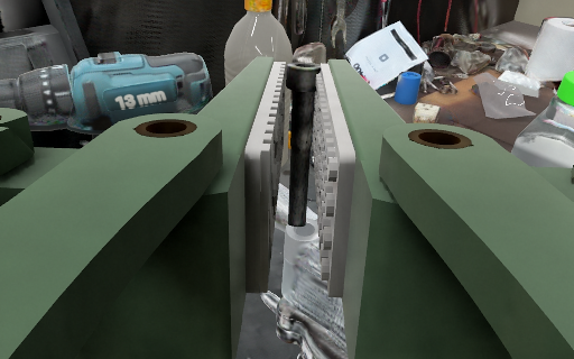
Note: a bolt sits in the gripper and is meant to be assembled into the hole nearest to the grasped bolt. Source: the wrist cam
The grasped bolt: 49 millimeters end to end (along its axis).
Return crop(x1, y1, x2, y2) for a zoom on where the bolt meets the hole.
crop(190, 110, 340, 260)
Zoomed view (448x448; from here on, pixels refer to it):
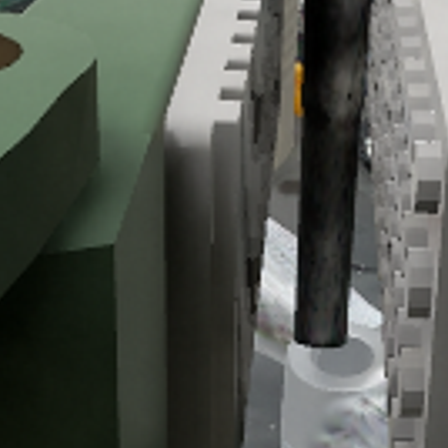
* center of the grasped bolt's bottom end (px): (320, 343)
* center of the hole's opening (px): (342, 354)
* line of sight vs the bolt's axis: 54.0°
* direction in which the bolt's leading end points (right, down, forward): [-0.03, 0.86, 0.51]
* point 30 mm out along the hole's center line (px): (362, 105)
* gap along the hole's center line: 4 mm
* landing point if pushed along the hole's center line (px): (318, 370)
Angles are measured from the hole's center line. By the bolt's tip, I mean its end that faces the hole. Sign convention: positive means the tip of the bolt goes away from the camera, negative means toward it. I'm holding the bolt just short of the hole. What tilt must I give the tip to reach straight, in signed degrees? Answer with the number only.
3.7
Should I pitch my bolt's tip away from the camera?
Yes.
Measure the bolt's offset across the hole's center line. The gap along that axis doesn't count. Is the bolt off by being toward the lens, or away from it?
Toward the lens, 3 mm.
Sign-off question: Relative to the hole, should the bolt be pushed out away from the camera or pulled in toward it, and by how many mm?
Out away from the camera, 3 mm
